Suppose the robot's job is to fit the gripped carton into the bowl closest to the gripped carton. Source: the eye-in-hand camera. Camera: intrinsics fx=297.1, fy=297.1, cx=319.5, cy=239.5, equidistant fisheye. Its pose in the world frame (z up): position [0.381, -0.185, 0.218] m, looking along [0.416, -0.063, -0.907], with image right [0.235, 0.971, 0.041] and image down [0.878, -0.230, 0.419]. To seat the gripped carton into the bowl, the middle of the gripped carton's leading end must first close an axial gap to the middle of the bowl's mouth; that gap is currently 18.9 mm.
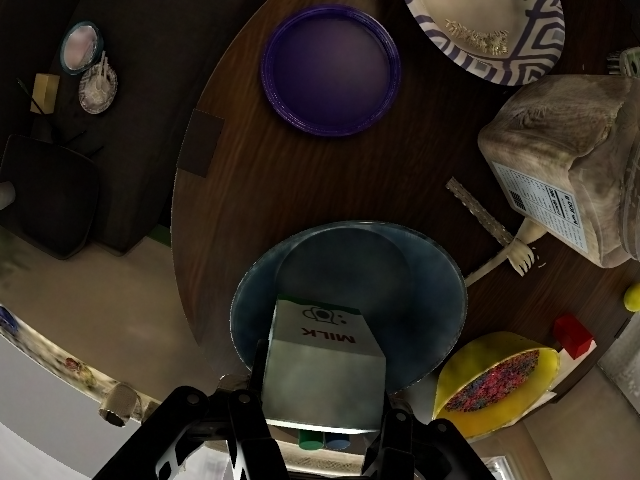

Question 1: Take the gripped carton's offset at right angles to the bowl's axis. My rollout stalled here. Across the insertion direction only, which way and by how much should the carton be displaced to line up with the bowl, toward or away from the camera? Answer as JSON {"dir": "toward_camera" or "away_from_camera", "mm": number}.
{"dir": "away_from_camera", "mm": 21}

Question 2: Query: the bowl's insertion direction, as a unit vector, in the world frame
[0.00, 0.00, -1.00]

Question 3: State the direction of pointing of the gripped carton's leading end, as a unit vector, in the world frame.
[0.24, -0.11, -0.96]

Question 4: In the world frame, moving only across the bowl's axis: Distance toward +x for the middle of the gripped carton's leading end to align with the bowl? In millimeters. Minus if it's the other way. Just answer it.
25

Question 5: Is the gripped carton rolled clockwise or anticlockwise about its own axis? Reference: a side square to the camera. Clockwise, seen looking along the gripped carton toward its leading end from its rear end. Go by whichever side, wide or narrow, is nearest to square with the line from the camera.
clockwise

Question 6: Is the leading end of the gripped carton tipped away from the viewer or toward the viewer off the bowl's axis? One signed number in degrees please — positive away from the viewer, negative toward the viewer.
15

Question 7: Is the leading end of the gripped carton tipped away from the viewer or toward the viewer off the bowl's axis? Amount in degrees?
15° away

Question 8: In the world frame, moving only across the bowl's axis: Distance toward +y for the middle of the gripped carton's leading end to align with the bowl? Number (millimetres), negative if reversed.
25

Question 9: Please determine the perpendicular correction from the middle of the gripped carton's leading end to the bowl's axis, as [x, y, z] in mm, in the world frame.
[24.8, 25.2, 0.0]

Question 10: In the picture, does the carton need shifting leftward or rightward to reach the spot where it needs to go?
It needs shifting rightward.

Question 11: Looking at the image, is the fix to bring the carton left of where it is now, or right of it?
The fix is to bring it right.
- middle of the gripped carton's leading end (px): (310, 338)
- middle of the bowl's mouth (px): (353, 336)
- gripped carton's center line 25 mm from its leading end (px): (313, 359)
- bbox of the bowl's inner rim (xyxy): [233, 225, 463, 403]
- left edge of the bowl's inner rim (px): (236, 346)
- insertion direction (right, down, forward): [-0.04, -0.42, 0.91]
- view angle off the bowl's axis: 44°
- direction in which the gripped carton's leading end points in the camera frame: [-0.09, -0.17, 0.98]
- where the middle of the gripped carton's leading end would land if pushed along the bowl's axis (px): (309, 318)
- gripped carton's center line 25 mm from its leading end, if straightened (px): (311, 368)
